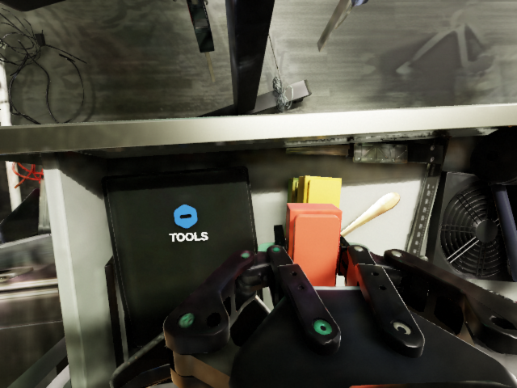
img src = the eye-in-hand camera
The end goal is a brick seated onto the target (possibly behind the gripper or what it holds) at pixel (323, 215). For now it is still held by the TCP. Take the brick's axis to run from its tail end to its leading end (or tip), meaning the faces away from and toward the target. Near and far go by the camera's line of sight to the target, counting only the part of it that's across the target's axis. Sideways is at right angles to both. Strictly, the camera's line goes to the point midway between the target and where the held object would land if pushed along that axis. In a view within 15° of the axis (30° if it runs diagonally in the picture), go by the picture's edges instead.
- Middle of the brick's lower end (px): x=307, y=245
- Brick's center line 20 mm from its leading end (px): x=313, y=259
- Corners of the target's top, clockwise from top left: x=309, y=178, x=342, y=180, x=336, y=251, x=304, y=250
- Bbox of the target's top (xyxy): [304, 178, 342, 251]
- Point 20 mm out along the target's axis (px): x=334, y=219
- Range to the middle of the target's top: 17.5 cm
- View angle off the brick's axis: 27°
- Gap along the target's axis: 16.8 mm
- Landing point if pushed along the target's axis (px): x=300, y=239
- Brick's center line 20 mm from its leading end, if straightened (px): x=317, y=254
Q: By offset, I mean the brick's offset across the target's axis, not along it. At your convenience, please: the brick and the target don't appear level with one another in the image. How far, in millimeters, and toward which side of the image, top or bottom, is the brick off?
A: Toward the bottom, 26.0 mm
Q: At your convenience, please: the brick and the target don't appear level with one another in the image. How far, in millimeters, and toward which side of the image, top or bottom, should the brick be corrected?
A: Toward the top, 26.0 mm
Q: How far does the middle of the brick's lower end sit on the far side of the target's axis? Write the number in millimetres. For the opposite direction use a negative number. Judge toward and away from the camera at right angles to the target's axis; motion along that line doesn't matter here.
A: -6.4
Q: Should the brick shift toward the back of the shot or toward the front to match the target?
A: Toward the back
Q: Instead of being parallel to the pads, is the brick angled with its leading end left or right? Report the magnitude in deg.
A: Right, 1°
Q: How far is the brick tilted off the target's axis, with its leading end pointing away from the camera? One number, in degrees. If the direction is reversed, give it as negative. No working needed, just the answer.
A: 2
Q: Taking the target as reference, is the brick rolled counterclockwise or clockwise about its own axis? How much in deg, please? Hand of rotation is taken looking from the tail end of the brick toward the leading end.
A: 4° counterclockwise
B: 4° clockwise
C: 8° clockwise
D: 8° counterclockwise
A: A
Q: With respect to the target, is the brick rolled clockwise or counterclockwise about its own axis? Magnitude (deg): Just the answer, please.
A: Counterclockwise, 4°
